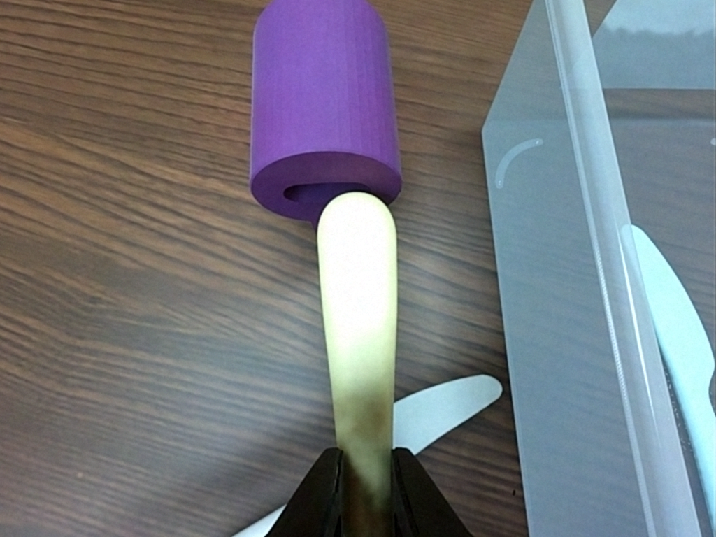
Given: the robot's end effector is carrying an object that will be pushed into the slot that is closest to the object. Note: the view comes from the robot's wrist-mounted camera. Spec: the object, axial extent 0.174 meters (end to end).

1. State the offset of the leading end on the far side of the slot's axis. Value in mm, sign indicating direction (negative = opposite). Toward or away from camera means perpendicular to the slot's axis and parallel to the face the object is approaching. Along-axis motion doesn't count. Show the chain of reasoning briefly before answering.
Leading end at (354, 194), slot at (327, 193)
Gap along the axis ≈ 2.5 mm
Pushed straight in, it lands at (354, 186)
Its miss has a component of 5.5 px to the near side
Scale that way ≈ 1.57 px/mm
Offset = 5.5 / 1.57 = 3.5 mm
Answer: -3.5
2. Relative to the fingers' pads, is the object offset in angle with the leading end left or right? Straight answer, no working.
left
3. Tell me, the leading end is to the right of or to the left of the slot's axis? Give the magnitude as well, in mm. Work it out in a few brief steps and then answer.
Leading end at (354, 194), slot at (327, 193)
Gap along the axis ≈ 2.5 mm
Pushed straight in, it lands at (354, 186)
Its miss has a component of 27.4 px right
Scale that way ≈ 3.32 px/mm
Offset = 27.4 / 3.32 = 8.3 mm
Answer: 8.3 mm right
